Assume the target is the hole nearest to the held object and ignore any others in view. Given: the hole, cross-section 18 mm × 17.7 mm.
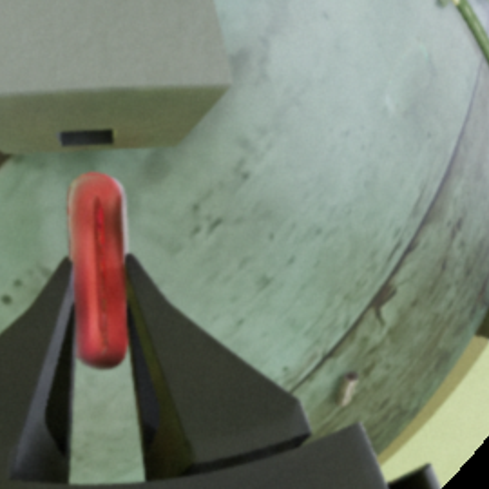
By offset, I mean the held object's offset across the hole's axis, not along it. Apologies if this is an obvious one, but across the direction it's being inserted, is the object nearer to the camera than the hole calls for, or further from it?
further
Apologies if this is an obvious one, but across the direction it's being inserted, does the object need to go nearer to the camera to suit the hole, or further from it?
nearer
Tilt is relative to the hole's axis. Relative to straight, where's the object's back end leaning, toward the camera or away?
It's leaning away from the camera.
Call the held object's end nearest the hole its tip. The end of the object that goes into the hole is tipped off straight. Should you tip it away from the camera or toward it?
away
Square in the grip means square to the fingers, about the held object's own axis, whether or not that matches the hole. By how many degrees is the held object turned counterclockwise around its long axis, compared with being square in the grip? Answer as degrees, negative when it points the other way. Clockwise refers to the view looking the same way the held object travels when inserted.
9
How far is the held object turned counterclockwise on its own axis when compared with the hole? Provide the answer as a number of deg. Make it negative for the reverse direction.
10
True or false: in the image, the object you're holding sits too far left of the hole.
False
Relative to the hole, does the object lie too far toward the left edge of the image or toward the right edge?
It lies too far toward the right edge.
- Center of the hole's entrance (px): (86, 138)
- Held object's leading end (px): (96, 173)
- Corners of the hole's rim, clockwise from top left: (54, 132), (116, 129), (113, 143), (60, 146)
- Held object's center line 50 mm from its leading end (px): (102, 320)
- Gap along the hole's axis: 10.1 mm
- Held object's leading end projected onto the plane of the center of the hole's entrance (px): (95, 143)
